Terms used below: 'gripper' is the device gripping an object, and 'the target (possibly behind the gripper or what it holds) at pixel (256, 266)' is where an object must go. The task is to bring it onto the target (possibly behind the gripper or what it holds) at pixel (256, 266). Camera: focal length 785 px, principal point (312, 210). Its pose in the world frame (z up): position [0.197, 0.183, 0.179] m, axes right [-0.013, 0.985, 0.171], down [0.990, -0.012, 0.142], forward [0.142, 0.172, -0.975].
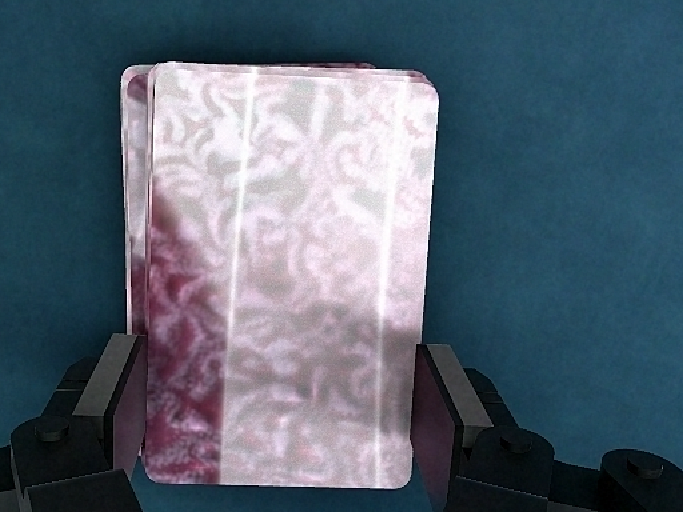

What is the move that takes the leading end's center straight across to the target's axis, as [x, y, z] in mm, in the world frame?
[0.6, -4.3, 0.0]
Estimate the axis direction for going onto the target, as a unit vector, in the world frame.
[0.00, 0.00, -1.00]
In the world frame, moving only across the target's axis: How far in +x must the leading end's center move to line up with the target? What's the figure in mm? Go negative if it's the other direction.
0.6
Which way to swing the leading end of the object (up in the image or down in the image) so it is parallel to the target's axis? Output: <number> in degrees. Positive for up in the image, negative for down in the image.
0
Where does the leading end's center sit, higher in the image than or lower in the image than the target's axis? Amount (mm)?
higher, 0.5 mm
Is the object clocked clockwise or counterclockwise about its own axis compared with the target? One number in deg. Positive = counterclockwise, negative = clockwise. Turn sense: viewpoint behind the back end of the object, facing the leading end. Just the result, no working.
-1
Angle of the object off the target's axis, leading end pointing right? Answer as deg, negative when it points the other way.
7
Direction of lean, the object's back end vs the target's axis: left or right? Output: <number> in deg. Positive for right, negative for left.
-7
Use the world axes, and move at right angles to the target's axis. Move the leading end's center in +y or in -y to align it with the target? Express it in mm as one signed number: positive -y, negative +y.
4.3
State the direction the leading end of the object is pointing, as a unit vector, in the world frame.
[0.01, 0.12, -0.99]
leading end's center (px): (283, 275)
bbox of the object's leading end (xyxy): [144, 62, 428, 470]
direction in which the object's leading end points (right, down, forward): [-0.05, -0.14, 0.99]
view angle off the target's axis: 14°
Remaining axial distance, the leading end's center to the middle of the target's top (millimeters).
Can't tell exactly from nearly end-on: roughly 0 to 15 mm. A look from the side would help.
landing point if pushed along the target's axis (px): (275, 263)
